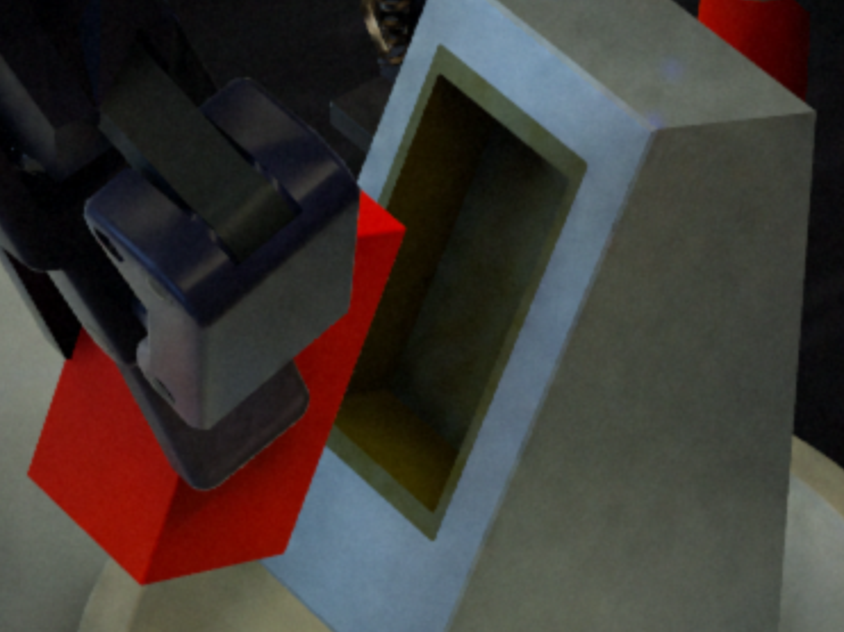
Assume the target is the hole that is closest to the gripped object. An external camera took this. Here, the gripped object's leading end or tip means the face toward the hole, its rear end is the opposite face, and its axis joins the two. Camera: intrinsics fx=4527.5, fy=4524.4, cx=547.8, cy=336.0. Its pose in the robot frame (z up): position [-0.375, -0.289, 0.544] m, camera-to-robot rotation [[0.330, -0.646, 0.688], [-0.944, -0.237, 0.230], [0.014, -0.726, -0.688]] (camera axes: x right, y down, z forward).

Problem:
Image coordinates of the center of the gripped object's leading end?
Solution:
(285, 340)
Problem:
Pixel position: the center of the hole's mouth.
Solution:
(436, 295)
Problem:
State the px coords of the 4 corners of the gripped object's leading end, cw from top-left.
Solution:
(285, 122), (408, 228), (285, 555), (170, 446)
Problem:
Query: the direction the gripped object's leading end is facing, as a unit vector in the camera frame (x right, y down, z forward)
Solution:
[0.69, -0.13, 0.71]
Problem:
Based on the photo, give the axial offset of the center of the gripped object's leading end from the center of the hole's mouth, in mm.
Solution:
26.5
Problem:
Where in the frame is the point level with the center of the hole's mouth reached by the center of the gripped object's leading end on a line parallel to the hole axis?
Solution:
(410, 322)
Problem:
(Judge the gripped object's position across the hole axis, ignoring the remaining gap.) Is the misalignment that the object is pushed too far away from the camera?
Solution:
Yes
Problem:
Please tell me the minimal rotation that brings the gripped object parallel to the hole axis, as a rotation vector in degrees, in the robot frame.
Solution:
[1, 1, 0]
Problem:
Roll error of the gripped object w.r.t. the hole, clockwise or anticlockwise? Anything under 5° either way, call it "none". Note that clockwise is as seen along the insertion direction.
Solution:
none
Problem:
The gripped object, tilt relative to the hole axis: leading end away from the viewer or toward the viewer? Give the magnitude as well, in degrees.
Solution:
1° toward
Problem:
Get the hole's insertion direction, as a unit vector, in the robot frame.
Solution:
[0.79, -0.45, -0.41]
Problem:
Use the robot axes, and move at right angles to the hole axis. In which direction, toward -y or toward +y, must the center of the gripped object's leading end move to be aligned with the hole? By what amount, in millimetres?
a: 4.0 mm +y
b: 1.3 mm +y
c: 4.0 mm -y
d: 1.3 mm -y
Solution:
c
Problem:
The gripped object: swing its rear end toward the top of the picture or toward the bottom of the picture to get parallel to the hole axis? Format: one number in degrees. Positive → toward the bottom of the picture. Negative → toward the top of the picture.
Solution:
-1
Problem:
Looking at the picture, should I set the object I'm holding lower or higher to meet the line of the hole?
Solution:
higher
